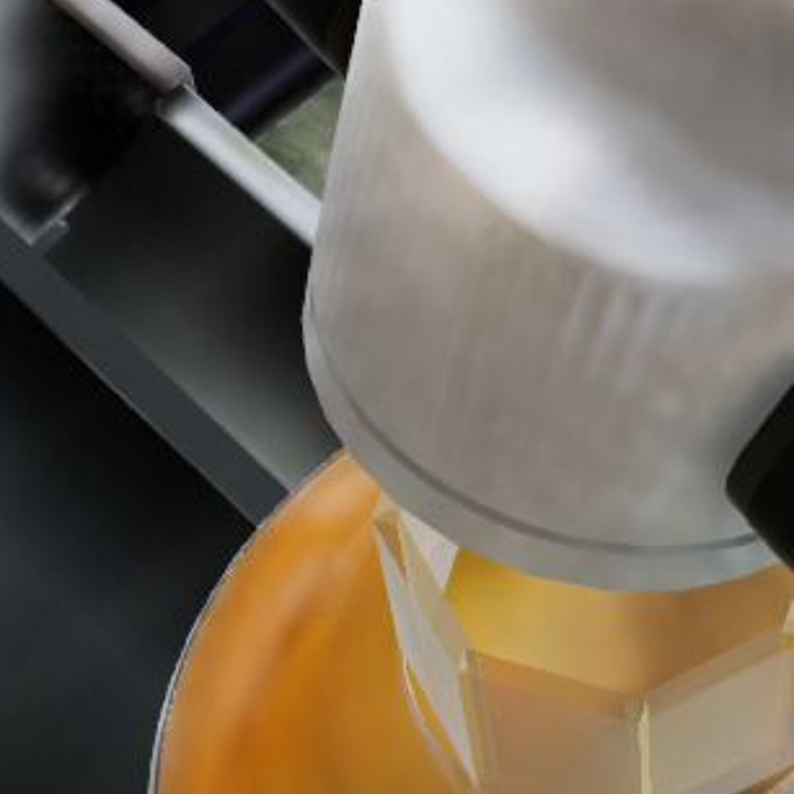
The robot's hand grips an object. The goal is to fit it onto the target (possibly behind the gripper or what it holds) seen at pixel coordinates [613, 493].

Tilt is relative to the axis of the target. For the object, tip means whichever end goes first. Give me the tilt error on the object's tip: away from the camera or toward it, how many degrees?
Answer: Toward the camera, 14.4°
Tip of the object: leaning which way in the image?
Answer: Left
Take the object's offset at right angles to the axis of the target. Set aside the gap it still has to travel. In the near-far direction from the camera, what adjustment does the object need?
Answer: Move it nearer the camera.
